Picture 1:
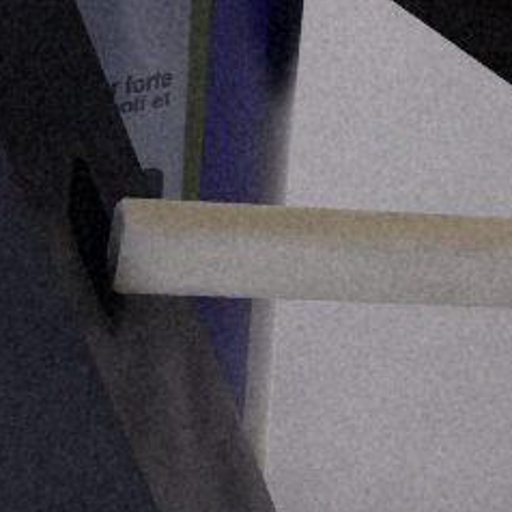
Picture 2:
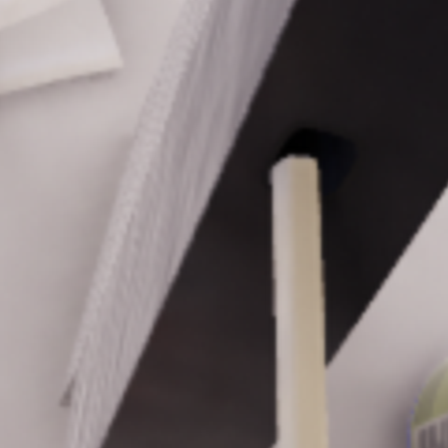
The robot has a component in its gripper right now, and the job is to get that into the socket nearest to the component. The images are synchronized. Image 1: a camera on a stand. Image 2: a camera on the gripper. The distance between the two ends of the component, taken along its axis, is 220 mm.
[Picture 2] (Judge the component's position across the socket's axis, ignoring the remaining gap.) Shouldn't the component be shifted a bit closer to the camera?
No
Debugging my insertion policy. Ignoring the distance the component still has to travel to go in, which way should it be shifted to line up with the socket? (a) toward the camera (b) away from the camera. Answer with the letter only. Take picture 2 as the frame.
b
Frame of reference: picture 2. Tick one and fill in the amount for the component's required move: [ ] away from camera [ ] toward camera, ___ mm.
Away from camera, 1.9 mm
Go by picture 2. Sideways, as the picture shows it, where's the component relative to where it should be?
Too far left
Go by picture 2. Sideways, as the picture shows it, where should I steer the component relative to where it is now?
Further right
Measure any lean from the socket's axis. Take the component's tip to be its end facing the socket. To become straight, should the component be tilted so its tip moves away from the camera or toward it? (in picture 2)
It should be tilted so its tip moves away from the camera.
